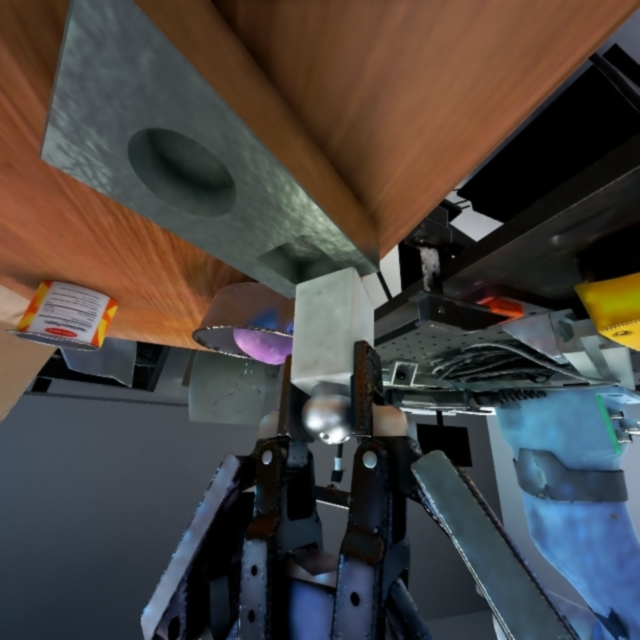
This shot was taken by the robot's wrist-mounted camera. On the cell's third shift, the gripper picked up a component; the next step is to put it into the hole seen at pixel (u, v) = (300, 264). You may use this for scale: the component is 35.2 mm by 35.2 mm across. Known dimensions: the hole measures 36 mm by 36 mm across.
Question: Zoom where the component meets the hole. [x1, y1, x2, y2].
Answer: [190, 150, 490, 450]
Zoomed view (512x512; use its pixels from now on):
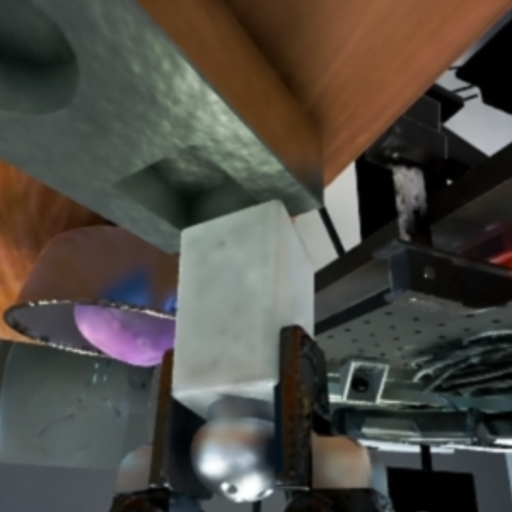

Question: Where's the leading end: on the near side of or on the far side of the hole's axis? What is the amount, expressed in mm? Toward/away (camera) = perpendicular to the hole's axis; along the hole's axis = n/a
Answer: far side, 11 mm

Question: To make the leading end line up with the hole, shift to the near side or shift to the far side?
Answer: near side

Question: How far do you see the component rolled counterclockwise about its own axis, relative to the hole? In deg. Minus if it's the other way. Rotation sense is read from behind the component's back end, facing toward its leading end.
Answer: -10

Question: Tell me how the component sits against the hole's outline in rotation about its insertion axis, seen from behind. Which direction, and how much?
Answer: Clockwise, 10 degrees

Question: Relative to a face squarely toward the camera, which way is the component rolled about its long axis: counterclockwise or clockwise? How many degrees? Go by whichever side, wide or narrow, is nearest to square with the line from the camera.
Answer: counterclockwise, 25 deg

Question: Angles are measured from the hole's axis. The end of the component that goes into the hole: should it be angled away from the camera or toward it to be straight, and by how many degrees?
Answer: Toward the camera, 15°

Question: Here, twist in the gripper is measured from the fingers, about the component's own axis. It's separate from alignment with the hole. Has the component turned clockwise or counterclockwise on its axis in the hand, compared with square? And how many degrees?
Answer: clockwise, 2 deg

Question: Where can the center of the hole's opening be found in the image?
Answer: (188, 196)

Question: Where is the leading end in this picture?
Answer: (250, 248)

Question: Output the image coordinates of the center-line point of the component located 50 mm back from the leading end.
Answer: (245, 385)

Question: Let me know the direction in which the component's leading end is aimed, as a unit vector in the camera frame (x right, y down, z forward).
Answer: [0.07, -0.81, 0.59]

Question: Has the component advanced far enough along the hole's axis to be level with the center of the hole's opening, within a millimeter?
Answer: no

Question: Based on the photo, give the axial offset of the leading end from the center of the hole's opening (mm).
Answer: 11 mm

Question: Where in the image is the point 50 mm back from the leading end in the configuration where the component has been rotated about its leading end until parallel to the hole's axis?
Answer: (241, 396)

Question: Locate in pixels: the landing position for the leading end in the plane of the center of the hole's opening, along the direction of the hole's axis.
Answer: (251, 220)

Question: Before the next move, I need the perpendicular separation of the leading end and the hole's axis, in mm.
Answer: 25 mm
